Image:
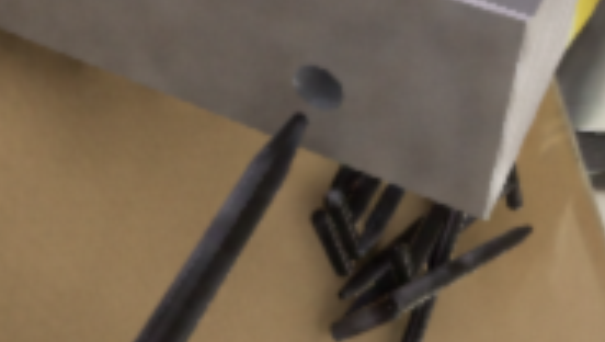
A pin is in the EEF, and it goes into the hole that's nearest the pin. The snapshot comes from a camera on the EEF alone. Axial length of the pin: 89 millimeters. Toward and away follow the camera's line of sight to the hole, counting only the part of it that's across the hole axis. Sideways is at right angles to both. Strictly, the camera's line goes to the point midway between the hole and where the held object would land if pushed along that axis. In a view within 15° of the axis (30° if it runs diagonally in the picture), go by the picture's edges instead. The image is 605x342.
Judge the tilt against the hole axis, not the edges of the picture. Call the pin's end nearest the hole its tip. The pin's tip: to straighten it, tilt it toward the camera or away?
Away, by 10°.
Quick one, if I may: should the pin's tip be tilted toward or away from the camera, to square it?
Away
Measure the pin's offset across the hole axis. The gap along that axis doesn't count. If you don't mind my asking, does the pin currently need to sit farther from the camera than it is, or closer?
closer
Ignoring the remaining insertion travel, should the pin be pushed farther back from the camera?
No.
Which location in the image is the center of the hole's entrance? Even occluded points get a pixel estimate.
(318, 88)
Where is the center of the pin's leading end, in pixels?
(302, 115)
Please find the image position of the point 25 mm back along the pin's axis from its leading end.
(197, 283)
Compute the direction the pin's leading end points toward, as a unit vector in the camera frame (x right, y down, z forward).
[0.48, -0.67, 0.57]
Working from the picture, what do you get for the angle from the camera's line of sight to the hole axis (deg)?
48 deg
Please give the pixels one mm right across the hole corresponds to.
8.2
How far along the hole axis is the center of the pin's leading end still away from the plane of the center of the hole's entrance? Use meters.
0.0013 m
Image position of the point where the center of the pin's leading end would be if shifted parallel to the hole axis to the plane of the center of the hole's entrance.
(307, 108)
